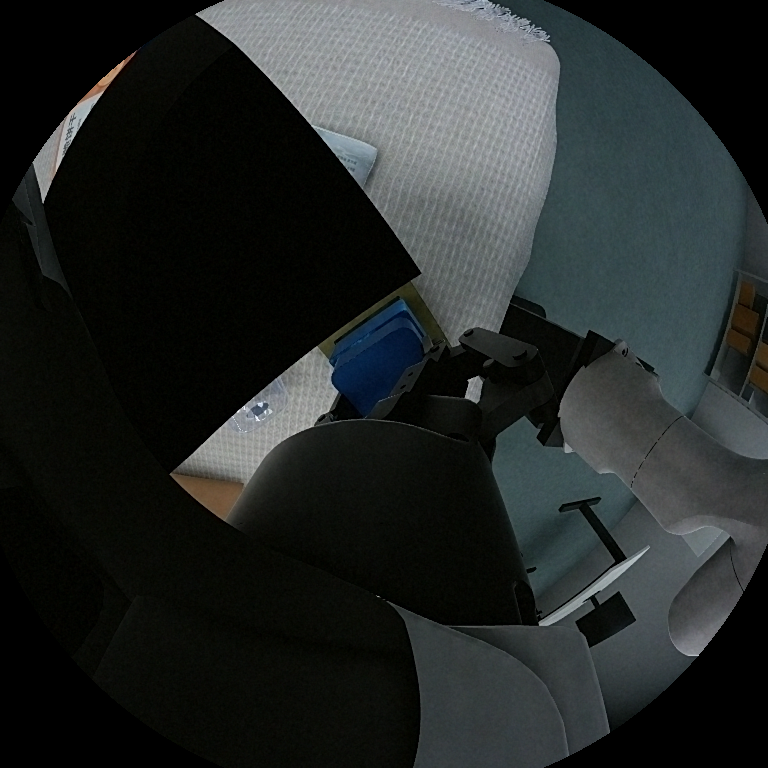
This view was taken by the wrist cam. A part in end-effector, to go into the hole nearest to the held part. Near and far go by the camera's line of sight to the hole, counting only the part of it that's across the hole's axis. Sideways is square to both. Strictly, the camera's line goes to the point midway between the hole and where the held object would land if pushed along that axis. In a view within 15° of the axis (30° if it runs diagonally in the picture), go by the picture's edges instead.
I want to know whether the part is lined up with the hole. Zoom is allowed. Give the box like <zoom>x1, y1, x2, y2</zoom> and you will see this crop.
<zoom>310, 220, 510, 420</zoom>
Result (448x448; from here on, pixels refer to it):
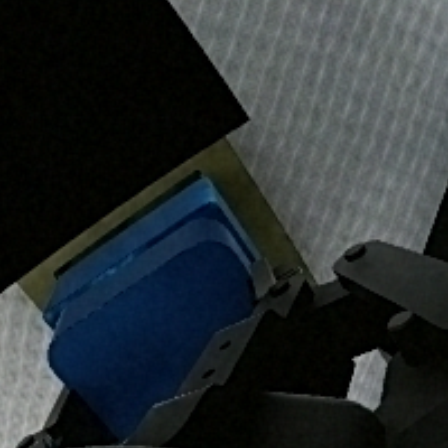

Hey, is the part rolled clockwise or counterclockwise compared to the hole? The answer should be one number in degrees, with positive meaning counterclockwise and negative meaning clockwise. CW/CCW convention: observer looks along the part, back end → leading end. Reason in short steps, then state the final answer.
Across its leading end, its midline runs from (110, 343) to (256, 249)
Matched to the hole, that would run from (110, 342) to (257, 249)
So it's rolled about 1° counterclockwise
=> 1

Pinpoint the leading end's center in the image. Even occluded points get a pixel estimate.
(181, 297)

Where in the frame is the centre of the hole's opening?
(174, 287)

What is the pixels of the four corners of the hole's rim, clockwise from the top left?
(51, 273), (198, 168), (287, 302), (153, 394)

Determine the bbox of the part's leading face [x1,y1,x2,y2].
[57, 174, 301, 403]

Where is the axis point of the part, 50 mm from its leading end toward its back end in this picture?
(185, 361)

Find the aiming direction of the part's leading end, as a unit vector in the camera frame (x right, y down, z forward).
[0.00, -0.47, 0.88]

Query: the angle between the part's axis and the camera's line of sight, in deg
22°

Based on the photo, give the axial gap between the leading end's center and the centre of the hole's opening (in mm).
11.0 mm

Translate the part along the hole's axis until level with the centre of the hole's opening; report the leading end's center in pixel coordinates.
(176, 286)

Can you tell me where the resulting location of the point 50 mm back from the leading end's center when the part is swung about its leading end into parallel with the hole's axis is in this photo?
(210, 358)
